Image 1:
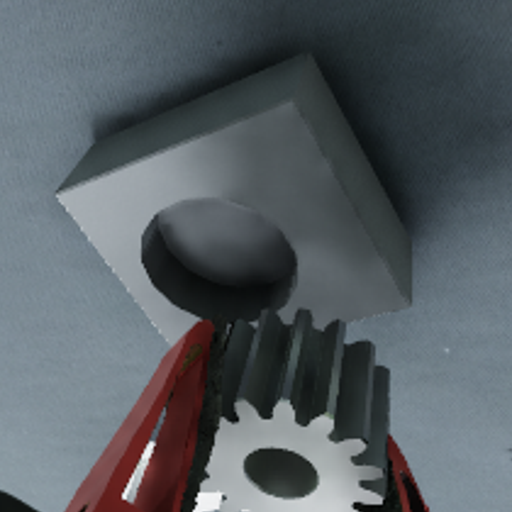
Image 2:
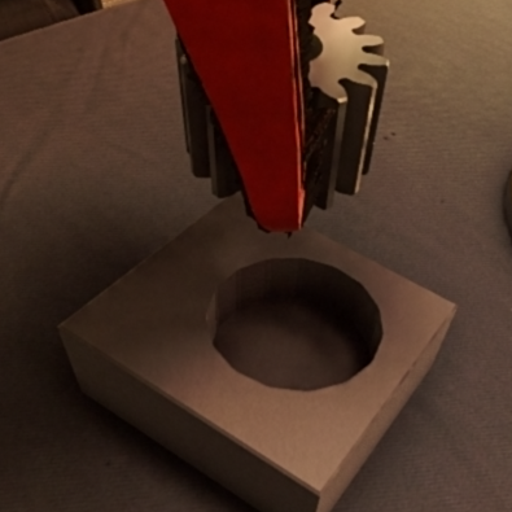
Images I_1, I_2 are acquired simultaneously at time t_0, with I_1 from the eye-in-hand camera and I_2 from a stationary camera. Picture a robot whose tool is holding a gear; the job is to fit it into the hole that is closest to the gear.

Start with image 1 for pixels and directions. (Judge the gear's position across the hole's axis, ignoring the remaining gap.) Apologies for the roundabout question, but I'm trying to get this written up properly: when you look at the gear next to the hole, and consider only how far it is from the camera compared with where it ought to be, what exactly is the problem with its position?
It's too far from the camera
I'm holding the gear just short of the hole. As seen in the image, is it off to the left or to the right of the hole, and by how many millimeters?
To the right, 26.8 mm
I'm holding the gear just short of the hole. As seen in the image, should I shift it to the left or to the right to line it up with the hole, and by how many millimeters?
To the left, 26.8 mm
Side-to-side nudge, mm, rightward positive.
-26.8 mm
